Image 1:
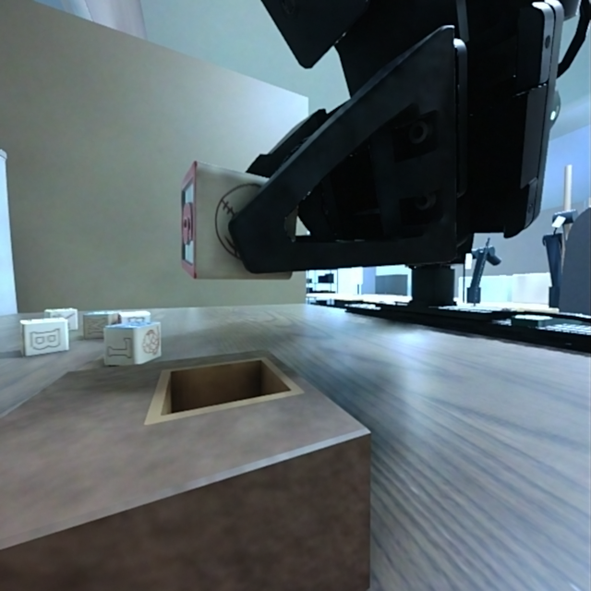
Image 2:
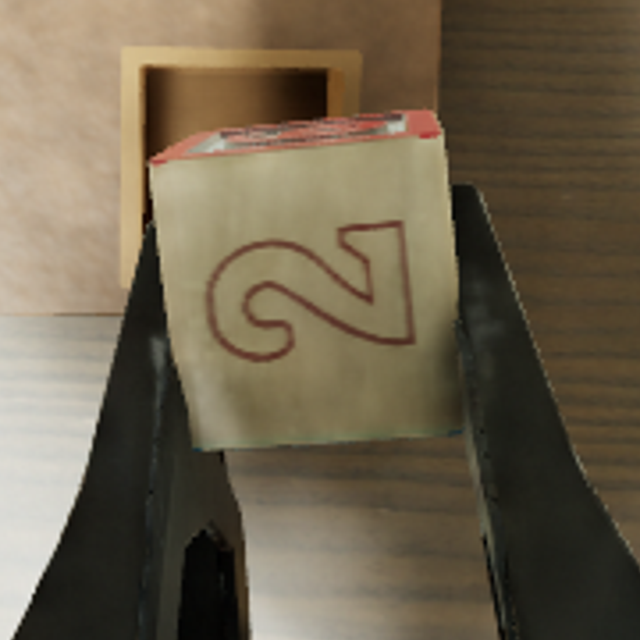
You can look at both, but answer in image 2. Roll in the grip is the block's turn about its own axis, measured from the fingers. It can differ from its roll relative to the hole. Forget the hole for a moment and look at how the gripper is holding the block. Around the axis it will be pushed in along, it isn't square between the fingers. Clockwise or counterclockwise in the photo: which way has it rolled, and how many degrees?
clockwise, 2 degrees
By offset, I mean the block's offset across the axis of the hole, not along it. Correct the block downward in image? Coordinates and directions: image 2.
No
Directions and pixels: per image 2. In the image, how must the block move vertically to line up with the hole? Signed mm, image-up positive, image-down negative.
+4.9 mm
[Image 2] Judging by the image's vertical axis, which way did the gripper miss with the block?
Down
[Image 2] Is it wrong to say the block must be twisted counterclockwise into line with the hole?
Yes
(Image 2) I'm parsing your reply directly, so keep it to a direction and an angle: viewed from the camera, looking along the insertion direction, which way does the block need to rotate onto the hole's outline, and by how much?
clockwise 8°
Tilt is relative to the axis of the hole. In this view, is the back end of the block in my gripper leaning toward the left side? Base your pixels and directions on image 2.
Yes
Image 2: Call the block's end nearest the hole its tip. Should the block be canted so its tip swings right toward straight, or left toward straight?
Left
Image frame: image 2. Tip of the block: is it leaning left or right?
Right.
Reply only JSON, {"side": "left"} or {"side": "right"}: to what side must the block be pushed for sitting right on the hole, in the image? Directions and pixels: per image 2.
{"side": "left"}
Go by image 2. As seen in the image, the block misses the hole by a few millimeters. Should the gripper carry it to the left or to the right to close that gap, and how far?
To the left, 9.1 mm
